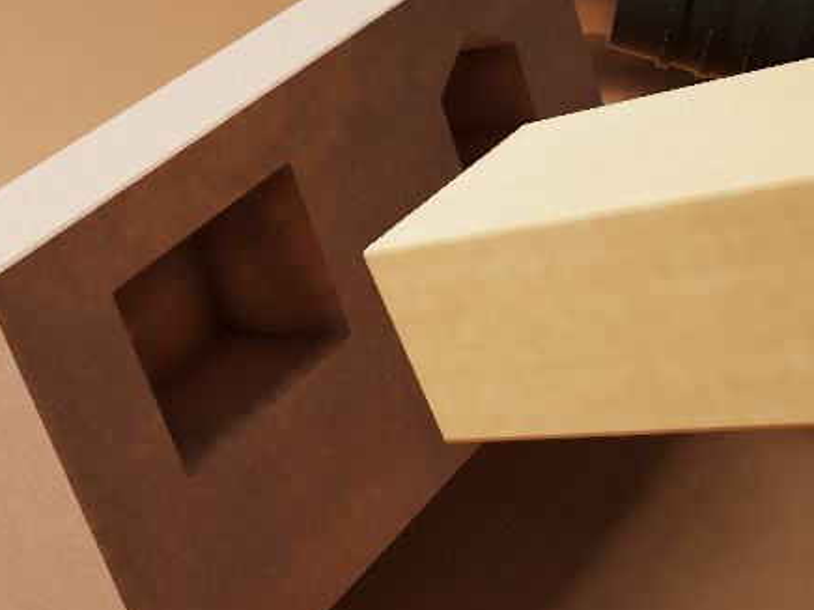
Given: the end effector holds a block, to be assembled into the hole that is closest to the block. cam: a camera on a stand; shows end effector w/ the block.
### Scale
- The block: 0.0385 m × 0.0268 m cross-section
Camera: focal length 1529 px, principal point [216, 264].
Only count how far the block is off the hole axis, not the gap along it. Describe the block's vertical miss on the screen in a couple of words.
Too far up

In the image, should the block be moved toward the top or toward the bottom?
Bottom

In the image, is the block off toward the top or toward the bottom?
Top

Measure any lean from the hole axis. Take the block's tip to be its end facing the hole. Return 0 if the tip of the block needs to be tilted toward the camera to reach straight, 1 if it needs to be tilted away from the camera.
0

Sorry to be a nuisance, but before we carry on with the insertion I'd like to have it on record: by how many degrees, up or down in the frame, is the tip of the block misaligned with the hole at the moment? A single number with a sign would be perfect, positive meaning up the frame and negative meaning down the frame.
-6°

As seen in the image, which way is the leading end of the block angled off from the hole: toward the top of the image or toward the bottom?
bottom

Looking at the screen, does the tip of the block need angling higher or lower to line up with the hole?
Higher

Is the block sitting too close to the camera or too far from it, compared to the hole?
Too close

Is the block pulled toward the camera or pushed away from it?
pulled

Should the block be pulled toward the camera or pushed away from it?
pushed
